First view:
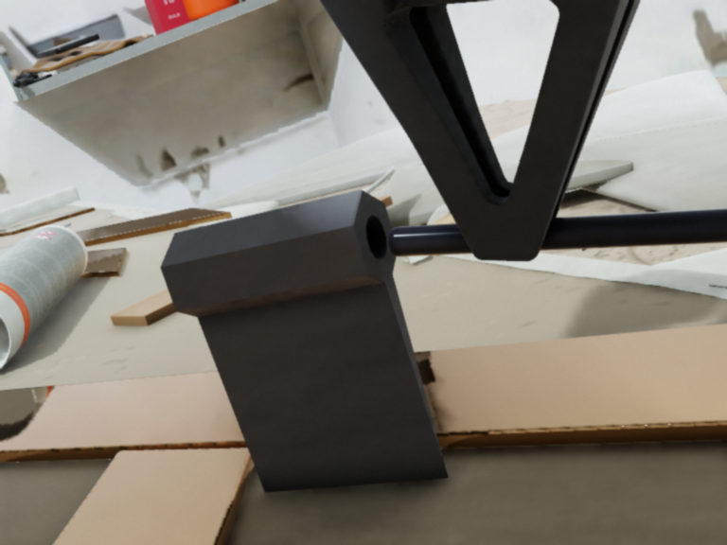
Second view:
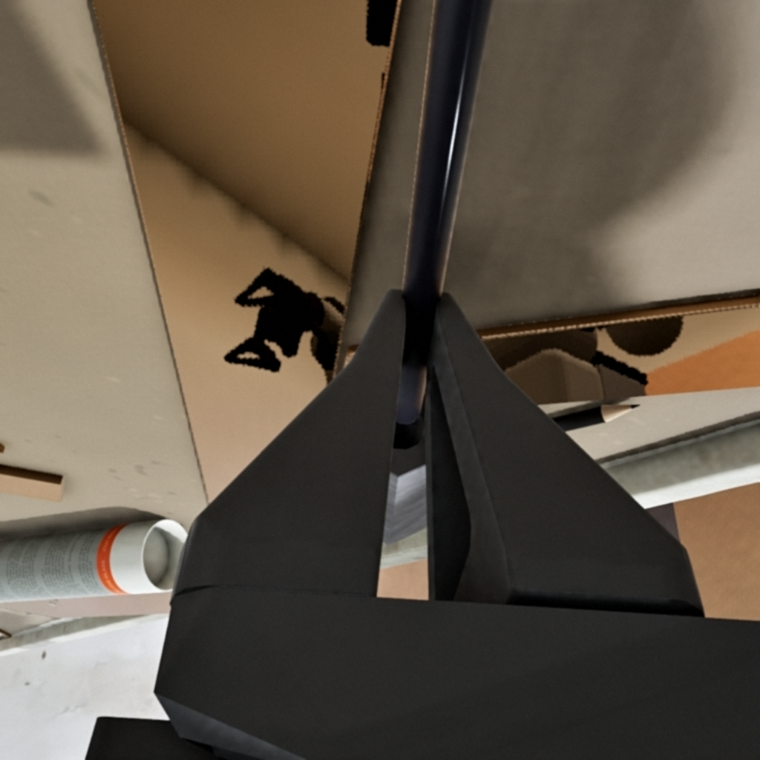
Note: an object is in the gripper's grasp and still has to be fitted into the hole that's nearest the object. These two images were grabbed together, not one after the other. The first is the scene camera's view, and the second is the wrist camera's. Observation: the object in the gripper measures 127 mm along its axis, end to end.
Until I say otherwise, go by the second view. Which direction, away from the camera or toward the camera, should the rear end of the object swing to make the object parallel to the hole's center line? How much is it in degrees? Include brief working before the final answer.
If it were straight, the object would be seen about 26° from end-on
It's seen about 34° from end-on
Its rear end leans 34 - 26 = 8° away from the camera, so its leading end points toward the camera
=> Toward, 8°
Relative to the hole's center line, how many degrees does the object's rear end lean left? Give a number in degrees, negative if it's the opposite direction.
0
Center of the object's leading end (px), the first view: (391, 242)
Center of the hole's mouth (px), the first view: (376, 237)
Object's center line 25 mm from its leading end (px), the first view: (488, 237)
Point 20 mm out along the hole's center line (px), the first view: (450, 222)
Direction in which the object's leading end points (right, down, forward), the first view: [-0.91, 0.03, 0.41]
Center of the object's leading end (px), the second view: (404, 413)
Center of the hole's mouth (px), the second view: (401, 427)
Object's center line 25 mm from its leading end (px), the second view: (413, 345)
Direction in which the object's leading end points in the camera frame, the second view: [-0.05, 0.60, 0.80]
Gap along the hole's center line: 3.7 mm
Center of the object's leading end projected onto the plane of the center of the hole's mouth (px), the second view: (403, 420)
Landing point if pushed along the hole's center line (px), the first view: (378, 244)
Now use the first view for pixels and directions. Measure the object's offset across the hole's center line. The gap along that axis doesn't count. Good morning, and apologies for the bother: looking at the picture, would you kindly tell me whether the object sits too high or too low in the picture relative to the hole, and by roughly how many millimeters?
Too low, by 1.9 mm
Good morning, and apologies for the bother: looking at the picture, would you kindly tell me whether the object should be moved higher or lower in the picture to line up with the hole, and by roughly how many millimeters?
Higher, by 1.9 mm
